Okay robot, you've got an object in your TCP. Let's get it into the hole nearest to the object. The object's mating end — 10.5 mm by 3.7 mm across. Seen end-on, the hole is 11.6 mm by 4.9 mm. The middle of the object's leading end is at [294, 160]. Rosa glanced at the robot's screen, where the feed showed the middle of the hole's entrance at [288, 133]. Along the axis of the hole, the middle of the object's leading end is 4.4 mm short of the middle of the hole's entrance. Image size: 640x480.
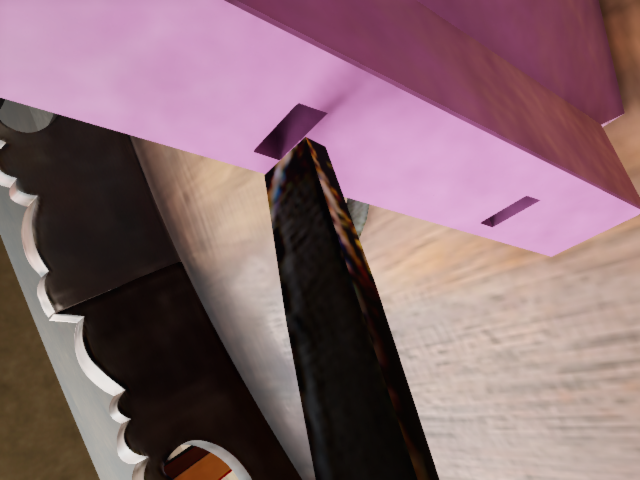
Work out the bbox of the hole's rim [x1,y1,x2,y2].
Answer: [252, 101, 327, 160]

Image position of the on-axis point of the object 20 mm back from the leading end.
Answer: [322, 286]

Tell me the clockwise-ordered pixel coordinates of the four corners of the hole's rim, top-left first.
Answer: [299, 101], [327, 113], [280, 160], [252, 151]

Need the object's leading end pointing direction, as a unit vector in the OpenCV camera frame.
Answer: [-0.19, -0.82, 0.54]

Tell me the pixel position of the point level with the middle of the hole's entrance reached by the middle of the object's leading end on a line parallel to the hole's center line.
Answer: [289, 135]

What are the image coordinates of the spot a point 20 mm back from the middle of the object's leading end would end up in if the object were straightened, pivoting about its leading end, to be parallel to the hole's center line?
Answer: [318, 295]

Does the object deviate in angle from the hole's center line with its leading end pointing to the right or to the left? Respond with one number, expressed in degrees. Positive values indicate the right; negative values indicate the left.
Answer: -1.7

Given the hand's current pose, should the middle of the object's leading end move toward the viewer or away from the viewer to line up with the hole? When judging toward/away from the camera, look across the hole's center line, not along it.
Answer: Toward

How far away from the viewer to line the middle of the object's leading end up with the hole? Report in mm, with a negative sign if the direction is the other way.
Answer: -1

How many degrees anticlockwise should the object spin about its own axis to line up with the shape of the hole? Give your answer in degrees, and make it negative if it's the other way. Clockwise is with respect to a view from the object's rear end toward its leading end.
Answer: 6.2

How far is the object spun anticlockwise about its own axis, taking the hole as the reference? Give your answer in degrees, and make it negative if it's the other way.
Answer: -6.2

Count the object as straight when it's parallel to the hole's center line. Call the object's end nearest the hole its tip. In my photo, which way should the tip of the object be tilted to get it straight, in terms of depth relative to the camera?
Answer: Toward the camera

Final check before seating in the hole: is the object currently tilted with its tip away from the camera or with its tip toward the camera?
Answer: It is tilted with its tip 6.0° away from the camera.
